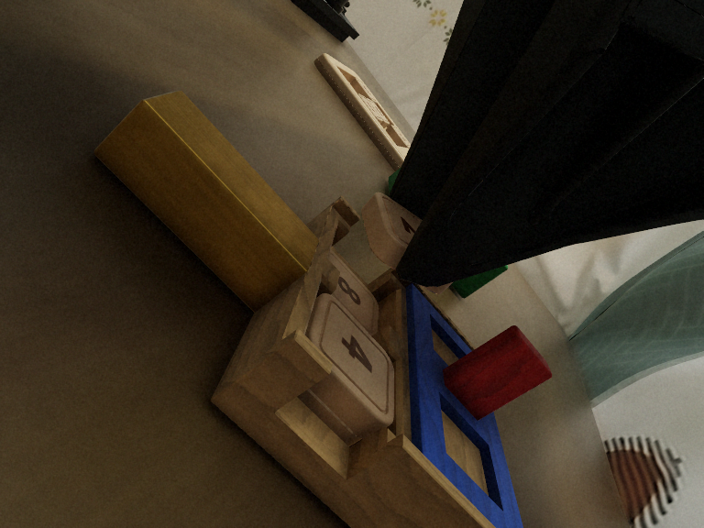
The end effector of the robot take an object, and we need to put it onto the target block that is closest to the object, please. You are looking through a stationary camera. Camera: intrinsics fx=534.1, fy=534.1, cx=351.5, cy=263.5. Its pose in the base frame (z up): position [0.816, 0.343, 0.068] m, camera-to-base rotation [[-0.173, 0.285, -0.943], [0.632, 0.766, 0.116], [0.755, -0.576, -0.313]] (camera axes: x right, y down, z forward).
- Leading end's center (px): (400, 250)
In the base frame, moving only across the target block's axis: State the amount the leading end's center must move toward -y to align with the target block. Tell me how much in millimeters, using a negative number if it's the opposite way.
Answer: -0.4
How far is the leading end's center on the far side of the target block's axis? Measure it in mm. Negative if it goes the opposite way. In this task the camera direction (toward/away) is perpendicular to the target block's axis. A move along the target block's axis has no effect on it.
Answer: 1.5
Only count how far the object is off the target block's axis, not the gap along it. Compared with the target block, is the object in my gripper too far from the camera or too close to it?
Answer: It's too far from the camera.
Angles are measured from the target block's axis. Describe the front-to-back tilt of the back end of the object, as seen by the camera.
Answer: Leaning toward the camera
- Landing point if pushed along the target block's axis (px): (349, 288)
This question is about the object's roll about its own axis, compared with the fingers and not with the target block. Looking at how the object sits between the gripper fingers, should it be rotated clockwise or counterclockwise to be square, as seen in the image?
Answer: Clockwise
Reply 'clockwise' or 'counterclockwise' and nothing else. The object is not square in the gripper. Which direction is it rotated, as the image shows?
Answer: counterclockwise
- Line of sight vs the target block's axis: 69.8°
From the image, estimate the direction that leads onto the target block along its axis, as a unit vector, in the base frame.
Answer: [0.00, 0.00, -1.00]
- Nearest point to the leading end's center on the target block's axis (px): (400, 253)
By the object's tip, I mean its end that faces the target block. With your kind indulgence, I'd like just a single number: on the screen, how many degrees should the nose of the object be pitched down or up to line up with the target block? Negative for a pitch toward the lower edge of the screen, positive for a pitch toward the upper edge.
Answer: +8.9°
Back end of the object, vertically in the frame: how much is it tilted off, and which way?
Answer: 8.9°, up
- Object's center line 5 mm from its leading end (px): (411, 239)
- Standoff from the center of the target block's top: 19.8 mm
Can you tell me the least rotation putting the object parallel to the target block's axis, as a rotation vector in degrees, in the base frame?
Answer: [-10, -5, 0]
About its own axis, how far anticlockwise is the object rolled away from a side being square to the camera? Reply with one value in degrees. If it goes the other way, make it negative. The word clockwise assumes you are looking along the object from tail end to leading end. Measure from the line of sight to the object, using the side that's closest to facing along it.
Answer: 31.7
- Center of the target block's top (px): (349, 291)
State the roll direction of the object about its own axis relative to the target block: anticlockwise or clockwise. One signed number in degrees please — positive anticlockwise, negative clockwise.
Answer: 16.4
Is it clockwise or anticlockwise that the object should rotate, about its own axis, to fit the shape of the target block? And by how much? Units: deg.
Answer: Clockwise, 16.4°
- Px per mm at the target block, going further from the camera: 1.1
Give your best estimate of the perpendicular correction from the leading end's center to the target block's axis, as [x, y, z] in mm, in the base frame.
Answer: [1.6, 0.4, 0.0]
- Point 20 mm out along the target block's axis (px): (400, 253)
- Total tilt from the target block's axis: 10.9°
